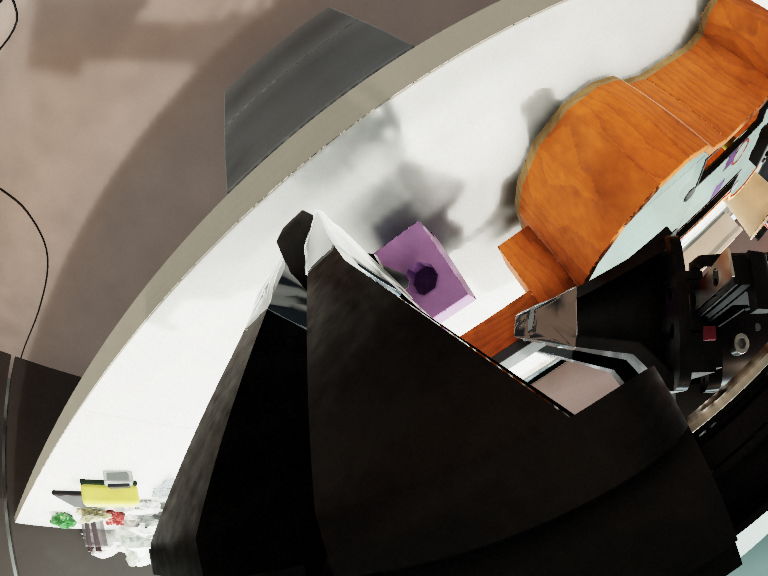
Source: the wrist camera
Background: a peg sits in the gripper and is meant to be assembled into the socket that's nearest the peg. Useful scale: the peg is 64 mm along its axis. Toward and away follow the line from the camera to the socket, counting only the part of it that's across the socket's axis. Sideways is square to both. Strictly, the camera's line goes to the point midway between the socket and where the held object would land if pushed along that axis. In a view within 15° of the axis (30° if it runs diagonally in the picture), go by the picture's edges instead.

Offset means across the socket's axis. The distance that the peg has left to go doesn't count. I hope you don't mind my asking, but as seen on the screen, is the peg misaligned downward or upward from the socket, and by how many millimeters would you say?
Downward, 4 mm

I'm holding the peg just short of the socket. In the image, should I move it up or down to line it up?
up

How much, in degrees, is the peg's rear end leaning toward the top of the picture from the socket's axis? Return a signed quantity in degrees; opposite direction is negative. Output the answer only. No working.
0

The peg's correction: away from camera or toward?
Toward the camera.

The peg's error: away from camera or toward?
Away from the camera.

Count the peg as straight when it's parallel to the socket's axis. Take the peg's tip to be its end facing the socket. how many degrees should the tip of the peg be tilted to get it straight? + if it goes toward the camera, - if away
-6°

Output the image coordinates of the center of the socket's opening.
(421, 278)

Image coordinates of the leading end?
(403, 283)

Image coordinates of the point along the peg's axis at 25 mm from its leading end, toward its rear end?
(373, 273)

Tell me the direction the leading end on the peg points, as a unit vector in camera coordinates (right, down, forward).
[0.45, 0.12, 0.89]

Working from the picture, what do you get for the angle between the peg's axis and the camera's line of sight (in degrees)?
25

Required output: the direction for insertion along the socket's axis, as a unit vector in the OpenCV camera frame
[0.36, 0.08, 0.93]

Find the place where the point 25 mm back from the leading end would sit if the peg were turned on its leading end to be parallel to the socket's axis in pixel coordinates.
(380, 276)

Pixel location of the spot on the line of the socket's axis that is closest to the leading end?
(420, 277)

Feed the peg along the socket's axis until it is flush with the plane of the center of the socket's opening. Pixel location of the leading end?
(405, 284)
